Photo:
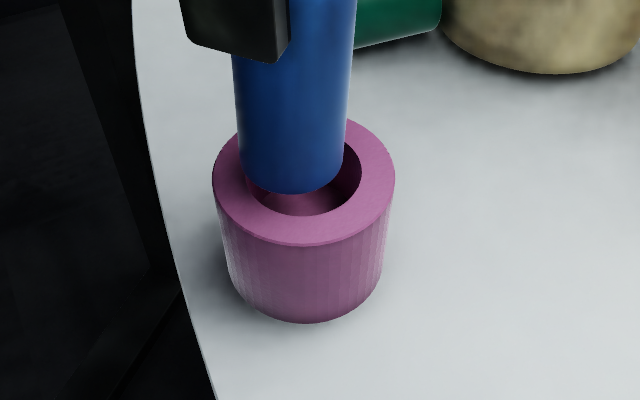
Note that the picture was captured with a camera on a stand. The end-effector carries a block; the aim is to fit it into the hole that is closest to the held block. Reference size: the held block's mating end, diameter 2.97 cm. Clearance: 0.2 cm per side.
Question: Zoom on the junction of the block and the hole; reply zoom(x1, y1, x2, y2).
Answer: zoom(130, 0, 420, 290)
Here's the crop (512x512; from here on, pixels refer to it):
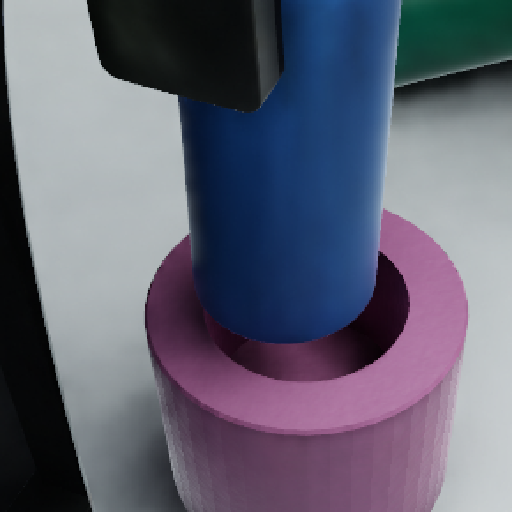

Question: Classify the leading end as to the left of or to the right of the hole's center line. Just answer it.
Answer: left

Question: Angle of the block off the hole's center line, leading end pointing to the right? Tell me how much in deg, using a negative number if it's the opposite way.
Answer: -1
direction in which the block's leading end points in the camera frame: [-0.03, 0.65, 0.76]

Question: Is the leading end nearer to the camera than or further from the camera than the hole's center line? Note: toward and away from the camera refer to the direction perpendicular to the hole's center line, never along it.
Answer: further

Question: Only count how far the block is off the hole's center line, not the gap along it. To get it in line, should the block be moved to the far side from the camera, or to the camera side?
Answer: To the camera side, 2.2 mm.
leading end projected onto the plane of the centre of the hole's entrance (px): (285, 291)
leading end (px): (285, 278)
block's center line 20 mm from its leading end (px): (284, 183)
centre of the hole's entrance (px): (306, 301)

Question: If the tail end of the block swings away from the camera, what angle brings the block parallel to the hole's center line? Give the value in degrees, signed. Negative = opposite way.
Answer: 0
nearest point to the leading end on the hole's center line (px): (306, 288)
